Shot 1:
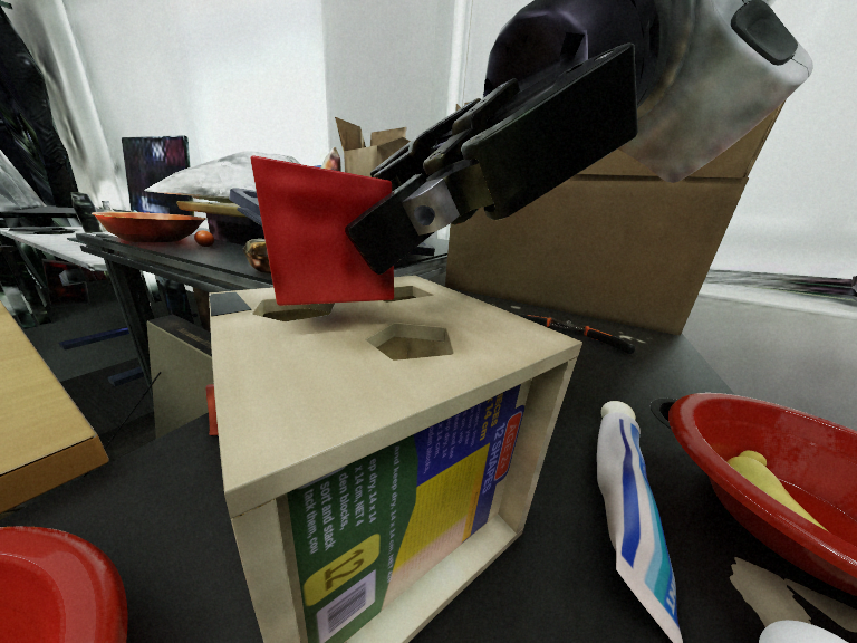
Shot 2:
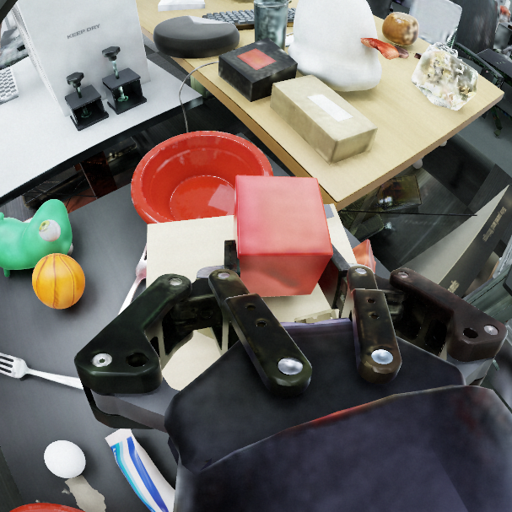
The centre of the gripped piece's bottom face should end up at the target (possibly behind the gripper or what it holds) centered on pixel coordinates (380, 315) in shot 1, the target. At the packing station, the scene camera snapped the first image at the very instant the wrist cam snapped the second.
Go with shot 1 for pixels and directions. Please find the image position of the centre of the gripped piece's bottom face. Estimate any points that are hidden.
(330, 288)
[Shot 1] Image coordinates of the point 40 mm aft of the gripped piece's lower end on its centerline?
(329, 196)
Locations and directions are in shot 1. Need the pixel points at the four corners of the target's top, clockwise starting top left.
(206, 293), (416, 274), (586, 341), (221, 495)
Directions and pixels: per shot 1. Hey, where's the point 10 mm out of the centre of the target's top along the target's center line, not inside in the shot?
(380, 296)
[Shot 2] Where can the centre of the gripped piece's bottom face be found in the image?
(270, 260)
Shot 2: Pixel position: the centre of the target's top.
(261, 304)
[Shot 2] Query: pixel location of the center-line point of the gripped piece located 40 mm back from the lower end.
(278, 226)
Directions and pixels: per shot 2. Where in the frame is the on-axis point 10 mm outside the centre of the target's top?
(263, 298)
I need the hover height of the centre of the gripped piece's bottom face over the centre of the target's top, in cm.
1.44 cm
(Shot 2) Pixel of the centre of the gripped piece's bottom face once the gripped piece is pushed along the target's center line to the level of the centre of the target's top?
(268, 271)
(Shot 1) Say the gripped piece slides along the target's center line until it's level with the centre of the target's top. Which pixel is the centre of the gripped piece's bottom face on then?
(332, 316)
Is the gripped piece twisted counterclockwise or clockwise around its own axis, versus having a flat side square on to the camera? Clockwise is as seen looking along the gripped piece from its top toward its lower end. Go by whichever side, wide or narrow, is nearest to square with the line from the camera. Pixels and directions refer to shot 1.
counterclockwise
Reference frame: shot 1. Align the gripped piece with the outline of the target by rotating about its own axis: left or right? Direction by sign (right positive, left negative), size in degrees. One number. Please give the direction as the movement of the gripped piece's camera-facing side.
7
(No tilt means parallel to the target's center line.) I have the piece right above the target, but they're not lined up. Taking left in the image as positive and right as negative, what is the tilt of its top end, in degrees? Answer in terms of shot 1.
-3°
